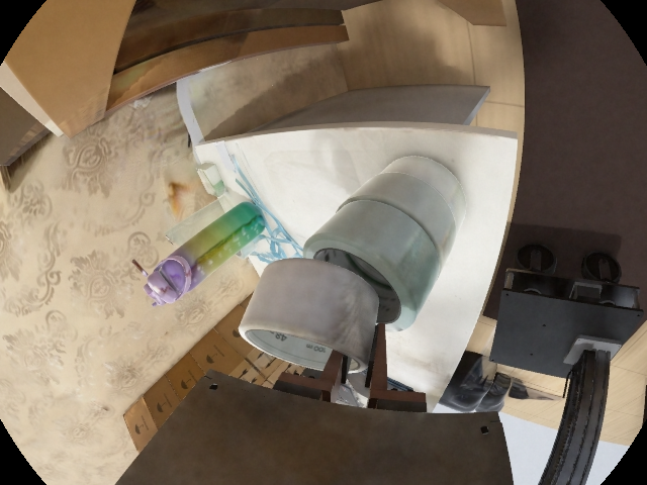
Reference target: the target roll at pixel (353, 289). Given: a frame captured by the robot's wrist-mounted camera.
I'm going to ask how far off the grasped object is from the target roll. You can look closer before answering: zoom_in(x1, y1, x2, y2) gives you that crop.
zoom_in(240, 160, 470, 390)
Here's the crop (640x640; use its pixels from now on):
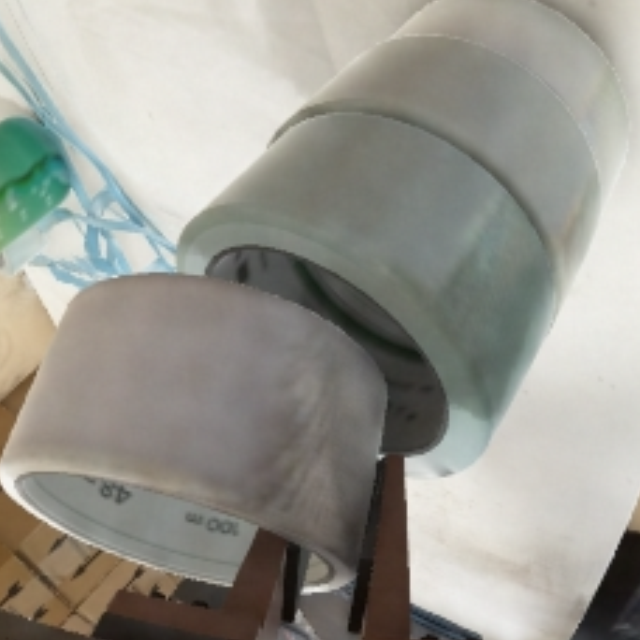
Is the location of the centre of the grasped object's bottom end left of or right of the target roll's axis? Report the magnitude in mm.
left, 18 mm
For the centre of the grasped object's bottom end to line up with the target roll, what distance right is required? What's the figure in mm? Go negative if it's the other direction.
18
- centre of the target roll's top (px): (317, 361)
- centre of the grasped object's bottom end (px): (221, 372)
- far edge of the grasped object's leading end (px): (188, 426)
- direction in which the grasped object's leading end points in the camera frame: [0.24, -0.75, 0.62]
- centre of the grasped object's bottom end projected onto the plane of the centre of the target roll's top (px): (264, 324)
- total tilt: 23.6°
